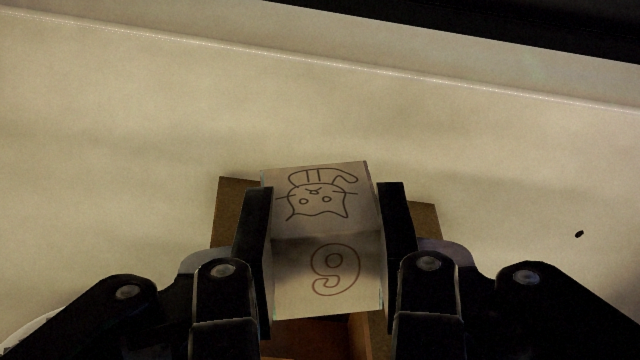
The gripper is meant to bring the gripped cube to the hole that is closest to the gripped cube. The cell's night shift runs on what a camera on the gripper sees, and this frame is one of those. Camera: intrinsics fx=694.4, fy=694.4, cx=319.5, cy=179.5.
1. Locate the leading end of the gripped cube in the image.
(321, 277)
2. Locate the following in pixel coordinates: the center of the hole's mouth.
(312, 319)
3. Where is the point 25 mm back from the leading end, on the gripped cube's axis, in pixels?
(319, 210)
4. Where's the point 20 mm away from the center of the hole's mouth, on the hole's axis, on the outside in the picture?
(325, 272)
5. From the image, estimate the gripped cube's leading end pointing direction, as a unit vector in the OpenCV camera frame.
[0.03, 0.80, 0.60]
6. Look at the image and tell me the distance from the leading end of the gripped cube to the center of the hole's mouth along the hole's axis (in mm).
17.7 mm
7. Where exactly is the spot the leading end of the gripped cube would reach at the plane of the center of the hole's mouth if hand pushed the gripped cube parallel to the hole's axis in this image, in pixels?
(310, 318)
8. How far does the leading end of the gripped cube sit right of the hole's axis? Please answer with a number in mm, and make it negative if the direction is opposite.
-0.5
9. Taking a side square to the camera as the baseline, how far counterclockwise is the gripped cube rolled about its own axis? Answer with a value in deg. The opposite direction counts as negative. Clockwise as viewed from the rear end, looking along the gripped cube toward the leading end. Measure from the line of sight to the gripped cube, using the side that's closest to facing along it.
5
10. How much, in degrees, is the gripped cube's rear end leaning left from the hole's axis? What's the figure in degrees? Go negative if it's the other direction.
13
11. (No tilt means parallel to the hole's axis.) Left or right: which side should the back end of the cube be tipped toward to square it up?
Right
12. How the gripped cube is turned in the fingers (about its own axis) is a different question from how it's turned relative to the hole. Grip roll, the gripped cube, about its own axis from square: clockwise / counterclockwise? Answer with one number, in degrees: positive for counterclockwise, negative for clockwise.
5
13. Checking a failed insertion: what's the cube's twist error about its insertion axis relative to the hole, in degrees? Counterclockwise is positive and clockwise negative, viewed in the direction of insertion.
4°
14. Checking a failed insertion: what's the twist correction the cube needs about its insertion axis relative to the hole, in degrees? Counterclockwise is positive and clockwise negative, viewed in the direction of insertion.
-4°
